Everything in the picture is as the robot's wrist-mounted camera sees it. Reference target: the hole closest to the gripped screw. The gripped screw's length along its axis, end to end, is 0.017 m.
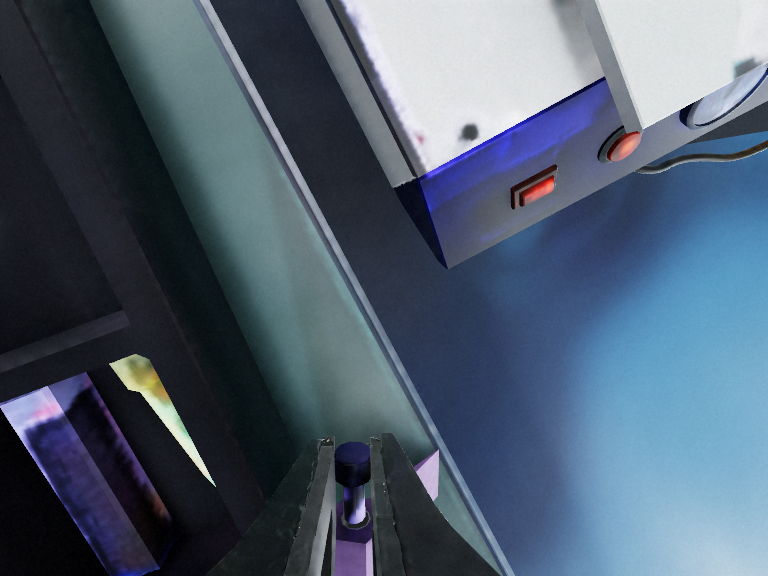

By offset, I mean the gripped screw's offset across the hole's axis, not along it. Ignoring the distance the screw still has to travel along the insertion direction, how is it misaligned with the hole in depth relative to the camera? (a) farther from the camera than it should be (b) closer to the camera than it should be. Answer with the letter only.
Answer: b

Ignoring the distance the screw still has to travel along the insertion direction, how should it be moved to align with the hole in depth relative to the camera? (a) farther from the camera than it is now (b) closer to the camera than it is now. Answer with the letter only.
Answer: a
